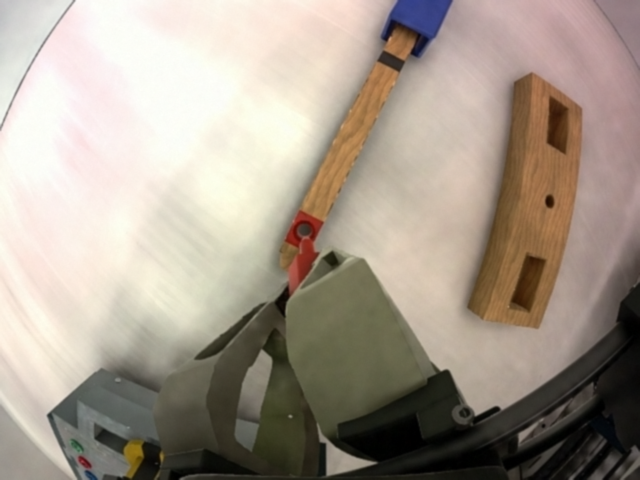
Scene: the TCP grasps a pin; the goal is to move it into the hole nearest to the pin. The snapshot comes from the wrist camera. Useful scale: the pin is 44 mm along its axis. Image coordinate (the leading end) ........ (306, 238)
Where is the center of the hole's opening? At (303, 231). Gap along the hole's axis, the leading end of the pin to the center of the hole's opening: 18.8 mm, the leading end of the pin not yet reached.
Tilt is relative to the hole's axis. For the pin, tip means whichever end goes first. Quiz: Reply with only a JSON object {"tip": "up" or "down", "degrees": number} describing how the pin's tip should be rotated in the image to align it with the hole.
{"tip": "down", "degrees": 26.6}

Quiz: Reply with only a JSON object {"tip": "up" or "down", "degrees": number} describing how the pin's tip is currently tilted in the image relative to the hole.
{"tip": "up", "degrees": 26.6}

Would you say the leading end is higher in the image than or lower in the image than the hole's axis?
Lower

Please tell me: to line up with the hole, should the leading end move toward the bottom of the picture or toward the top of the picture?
Up

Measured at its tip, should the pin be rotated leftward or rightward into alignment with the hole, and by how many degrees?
Rightward, 6.0°

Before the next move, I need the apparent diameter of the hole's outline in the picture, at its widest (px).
20 px

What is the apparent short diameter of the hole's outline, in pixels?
20 px

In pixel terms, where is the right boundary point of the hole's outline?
(314, 231)

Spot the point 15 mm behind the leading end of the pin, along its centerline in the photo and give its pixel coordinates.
(308, 257)

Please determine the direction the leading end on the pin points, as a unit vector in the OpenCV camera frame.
[-0.11, -0.56, 0.82]

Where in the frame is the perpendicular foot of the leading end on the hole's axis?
(302, 235)

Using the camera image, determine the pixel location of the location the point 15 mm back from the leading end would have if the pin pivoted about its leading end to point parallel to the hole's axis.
(304, 243)

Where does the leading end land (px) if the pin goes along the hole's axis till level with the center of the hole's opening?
(307, 234)
